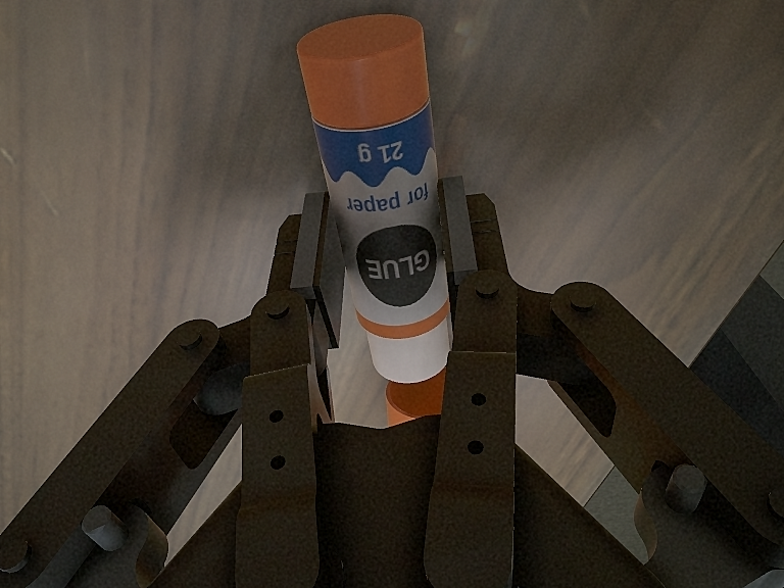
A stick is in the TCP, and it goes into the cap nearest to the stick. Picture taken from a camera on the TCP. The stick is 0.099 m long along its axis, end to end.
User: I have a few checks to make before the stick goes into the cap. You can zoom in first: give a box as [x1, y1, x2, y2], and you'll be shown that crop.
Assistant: [170, 40, 650, 520]
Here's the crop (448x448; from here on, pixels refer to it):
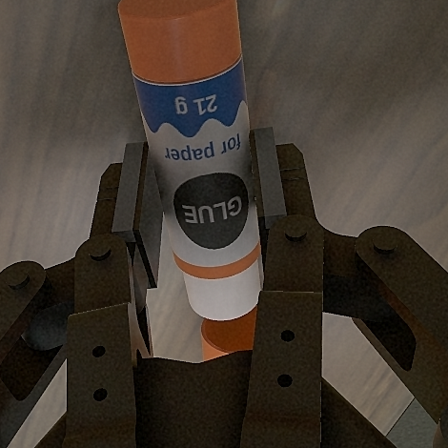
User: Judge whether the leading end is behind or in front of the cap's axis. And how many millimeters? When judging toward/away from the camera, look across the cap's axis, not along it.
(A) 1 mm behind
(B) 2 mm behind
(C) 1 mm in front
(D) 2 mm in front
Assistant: B
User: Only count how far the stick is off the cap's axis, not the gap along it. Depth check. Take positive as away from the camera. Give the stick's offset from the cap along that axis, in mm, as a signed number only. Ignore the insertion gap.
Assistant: +2
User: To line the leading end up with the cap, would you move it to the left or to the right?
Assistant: Right
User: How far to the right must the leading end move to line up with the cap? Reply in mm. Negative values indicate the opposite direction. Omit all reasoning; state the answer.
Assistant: 5
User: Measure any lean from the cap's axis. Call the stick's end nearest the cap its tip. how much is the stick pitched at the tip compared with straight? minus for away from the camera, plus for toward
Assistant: -9°
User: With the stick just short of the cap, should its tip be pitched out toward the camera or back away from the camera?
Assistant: Out toward the camera
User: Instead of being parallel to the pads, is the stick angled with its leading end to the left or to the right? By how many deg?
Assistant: 0°
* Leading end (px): [224, 293]
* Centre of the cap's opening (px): [240, 327]
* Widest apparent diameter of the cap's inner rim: 72 px
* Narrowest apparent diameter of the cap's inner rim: 46 px
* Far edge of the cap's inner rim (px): [239, 304]
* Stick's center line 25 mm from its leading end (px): [215, 237]
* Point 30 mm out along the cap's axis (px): [239, 254]
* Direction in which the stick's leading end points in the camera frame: [0.13, 0.76, 0.63]
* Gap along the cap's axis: 13 mm
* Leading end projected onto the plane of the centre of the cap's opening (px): [225, 324]
